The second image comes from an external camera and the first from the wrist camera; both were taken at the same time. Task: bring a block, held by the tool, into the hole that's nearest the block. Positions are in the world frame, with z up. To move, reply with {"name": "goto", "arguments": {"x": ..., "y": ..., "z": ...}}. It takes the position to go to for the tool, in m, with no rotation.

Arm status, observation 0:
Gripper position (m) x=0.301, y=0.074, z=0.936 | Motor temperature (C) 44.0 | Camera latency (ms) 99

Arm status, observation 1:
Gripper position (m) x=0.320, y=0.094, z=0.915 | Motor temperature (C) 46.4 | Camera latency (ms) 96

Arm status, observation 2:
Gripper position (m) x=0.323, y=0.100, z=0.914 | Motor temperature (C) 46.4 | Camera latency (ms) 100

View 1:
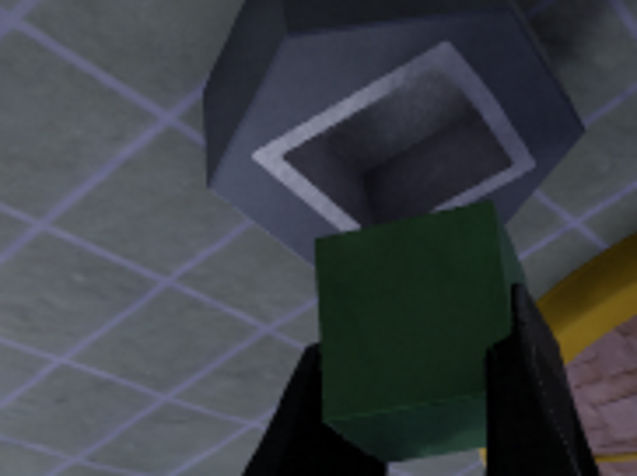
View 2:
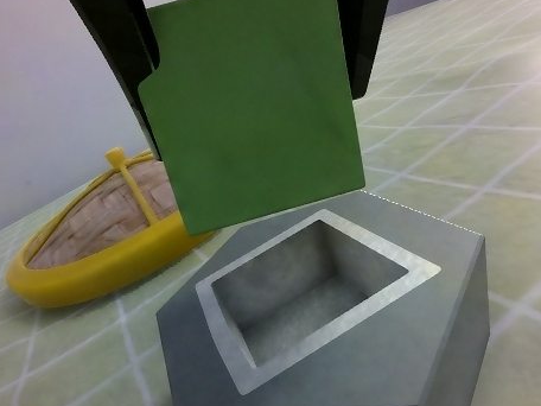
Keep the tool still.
{"name": "goto", "arguments": {"x": 0.323, "y": 0.100, "z": 0.914}}
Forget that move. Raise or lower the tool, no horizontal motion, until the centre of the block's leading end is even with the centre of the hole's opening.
{"name": "goto", "arguments": {"x": 0.323, "y": 0.100, "z": 0.895}}
